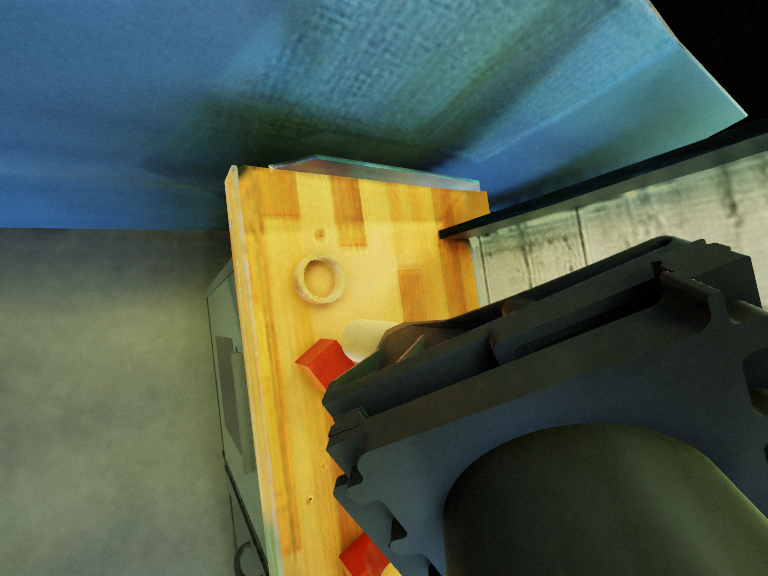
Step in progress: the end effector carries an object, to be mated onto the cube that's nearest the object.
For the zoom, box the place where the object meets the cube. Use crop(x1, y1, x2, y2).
crop(220, 220, 430, 430)
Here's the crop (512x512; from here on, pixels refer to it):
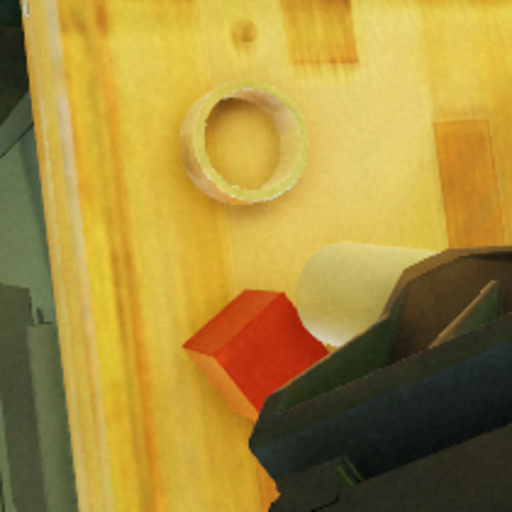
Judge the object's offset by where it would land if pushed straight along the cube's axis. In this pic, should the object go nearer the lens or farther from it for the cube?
Nearer
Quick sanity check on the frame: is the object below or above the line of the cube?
Above
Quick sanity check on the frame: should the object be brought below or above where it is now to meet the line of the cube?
Below
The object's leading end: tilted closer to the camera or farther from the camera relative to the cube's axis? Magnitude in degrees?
0°
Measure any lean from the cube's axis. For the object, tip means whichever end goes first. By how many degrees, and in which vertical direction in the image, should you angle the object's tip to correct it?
4° down
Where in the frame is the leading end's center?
[340, 292]
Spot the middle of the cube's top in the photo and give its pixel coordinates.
[278, 359]
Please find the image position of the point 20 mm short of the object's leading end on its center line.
[376, 300]
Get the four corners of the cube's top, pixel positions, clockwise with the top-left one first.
[212, 356], [284, 290], [337, 361], [271, 430]
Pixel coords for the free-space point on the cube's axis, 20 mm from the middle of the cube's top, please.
[308, 366]
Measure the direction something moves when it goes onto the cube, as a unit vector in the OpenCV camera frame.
[-0.55, 0.11, 0.83]
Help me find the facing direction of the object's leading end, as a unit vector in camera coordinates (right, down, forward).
[-0.53, 0.04, 0.85]
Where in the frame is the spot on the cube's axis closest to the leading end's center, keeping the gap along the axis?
[309, 366]
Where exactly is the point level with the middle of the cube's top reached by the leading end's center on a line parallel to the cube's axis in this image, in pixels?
[308, 290]
